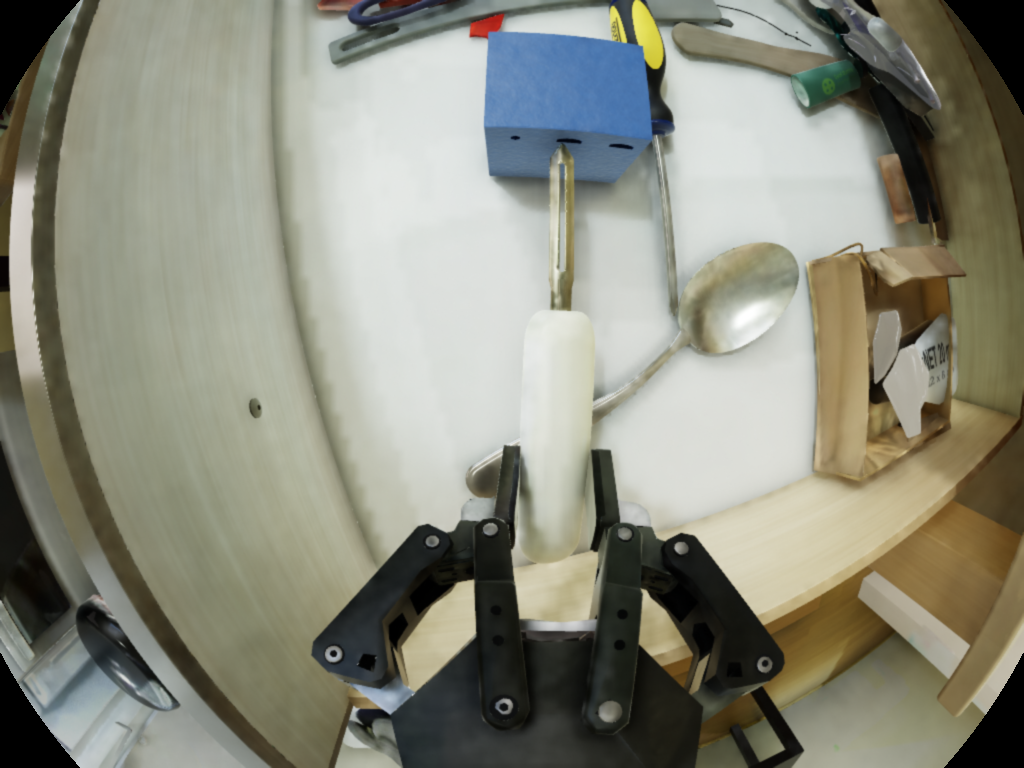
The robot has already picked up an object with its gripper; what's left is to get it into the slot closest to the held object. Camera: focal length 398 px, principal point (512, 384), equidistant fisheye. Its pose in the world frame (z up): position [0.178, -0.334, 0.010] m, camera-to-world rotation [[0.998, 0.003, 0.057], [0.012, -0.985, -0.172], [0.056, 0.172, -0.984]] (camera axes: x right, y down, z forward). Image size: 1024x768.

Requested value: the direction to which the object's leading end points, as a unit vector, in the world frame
[0.01, 1.00, 0.02]

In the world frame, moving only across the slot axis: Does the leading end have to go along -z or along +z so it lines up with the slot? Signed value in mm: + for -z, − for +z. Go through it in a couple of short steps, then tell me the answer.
Move right ≈ 3.0 mm, along [0.98, -0.01, 0.19]
Move farther from the camera ≈ 1.2 mm, along [0.19, 0.00, -0.98]
z: 3.0 × 0.19 + 1.2 × -0.98 = -0.6 mm
Answer: 0.6

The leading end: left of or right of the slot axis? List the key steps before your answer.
Leading end at (562, 143), slot at (569, 140)
Gap along the axis ≈ 1.9 mm
Pushed straight in, it lands at (562, 139)
Its miss has a component of 7.4 px left
Scale that way ≈ 2.44 px/mm
Offset = 7.4 / 2.44 = 3.0 mm
Answer: left

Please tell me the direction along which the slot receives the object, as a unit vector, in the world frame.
[0.01, 1.00, 0.00]

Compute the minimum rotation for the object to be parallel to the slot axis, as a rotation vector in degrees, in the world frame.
[-1, 0, 0]

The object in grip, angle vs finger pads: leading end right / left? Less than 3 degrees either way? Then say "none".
none

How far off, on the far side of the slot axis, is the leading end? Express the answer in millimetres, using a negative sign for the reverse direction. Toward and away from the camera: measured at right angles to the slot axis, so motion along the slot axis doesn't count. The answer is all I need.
-1.2

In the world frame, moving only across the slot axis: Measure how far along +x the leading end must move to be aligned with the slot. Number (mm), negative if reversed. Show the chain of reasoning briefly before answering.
Move right ≈ 3.0 mm, along [0.98, -0.01, 0.19]
Move farther from the camera ≈ 1.2 mm, along [0.19, 0.00, -0.98]
x: 3.0 × 0.98 + 1.2 × 0.19 = 3.2 mm
Answer: 3.2

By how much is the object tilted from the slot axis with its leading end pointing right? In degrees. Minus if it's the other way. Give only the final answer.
1

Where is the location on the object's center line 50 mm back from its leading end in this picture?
(560, 259)

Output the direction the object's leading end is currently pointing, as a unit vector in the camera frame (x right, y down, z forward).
[0.03, -0.98, -0.19]

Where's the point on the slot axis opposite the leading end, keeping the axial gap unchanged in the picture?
(569, 144)
